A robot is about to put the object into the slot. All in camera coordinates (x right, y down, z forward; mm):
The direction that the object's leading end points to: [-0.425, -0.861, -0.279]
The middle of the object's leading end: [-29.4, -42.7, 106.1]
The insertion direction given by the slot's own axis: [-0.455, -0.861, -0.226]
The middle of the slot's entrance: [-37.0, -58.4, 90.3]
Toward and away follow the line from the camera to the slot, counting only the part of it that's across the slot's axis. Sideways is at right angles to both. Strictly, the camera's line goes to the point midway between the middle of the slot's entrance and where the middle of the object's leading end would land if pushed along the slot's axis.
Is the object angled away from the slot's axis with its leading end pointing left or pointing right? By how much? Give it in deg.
Right, 1.3 degrees
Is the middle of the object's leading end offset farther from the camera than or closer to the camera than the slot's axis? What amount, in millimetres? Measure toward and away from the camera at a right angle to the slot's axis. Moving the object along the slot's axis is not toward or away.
Farther, 11.4 mm
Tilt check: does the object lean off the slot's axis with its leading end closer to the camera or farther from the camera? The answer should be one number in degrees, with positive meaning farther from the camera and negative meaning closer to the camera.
-3.2
